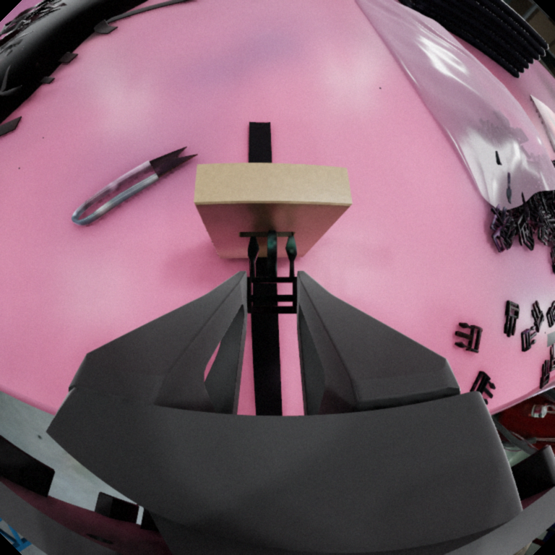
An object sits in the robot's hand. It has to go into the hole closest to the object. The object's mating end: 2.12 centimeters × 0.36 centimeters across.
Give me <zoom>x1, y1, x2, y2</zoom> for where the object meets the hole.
<zoom>200, 180, 350, 330</zoom>
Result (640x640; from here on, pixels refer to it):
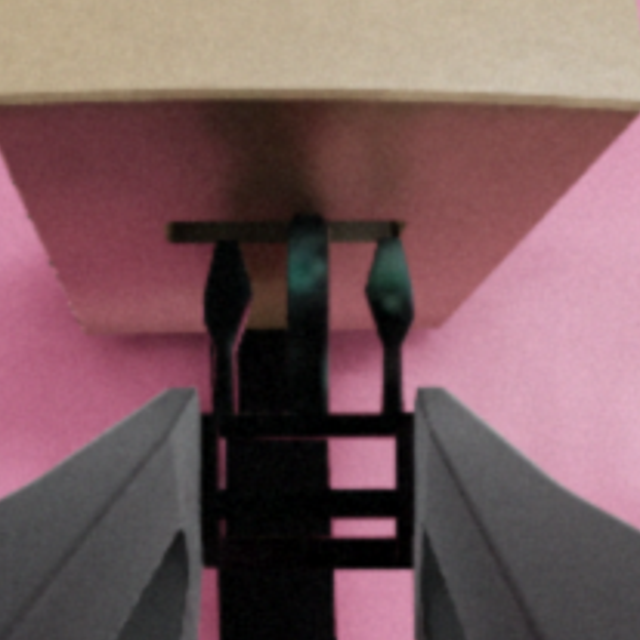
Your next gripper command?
Tilt the object's back end 2 degrees right and 3 degrees towards the camera, pivoting on its leading end. Roll it 9 degrees clockwise, as seen from its back end. Shift the object 2.5 mm left and 5.2 mm away from the camera. Then push it straight in.
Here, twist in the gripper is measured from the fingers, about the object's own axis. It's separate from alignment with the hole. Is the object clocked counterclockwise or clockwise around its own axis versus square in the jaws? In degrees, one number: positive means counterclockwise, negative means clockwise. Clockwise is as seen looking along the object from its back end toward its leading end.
2
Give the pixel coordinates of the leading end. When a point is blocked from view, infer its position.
(308, 217)
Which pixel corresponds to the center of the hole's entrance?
(285, 231)
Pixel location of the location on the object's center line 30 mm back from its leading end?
(308, 512)
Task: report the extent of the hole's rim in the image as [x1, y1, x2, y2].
[164, 220, 409, 244]
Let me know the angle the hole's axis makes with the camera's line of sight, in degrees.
72 degrees
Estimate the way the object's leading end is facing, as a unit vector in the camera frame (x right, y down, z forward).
[0.00, -1.00, 0.08]
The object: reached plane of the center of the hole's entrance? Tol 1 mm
Yes
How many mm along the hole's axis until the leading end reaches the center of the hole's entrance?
0.2 mm
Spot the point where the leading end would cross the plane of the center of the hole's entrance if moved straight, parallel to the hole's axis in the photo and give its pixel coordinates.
(308, 215)
